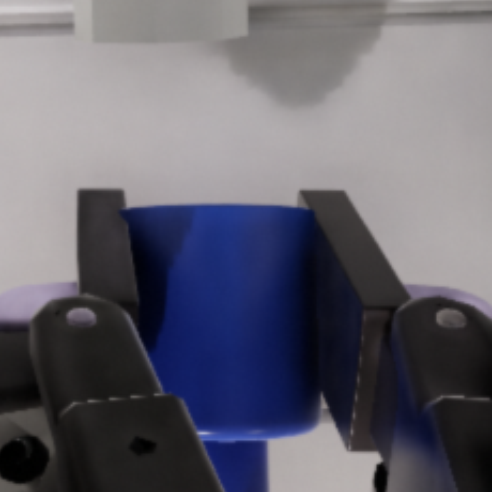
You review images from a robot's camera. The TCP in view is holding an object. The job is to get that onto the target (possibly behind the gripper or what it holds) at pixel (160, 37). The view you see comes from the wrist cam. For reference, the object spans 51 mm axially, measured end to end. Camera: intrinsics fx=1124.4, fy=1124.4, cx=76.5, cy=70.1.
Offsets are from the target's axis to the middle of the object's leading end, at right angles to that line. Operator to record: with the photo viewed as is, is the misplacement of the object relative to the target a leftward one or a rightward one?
Rightward

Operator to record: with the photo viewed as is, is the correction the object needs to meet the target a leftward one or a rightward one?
Leftward

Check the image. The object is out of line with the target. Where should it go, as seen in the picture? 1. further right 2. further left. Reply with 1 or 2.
2

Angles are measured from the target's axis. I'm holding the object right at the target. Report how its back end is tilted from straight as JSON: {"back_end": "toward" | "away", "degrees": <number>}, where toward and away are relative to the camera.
{"back_end": "toward", "degrees": 16}

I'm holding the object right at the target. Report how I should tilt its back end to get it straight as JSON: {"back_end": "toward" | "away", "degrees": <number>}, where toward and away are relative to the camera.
{"back_end": "away", "degrees": 16}

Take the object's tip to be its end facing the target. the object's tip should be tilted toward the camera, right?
yes
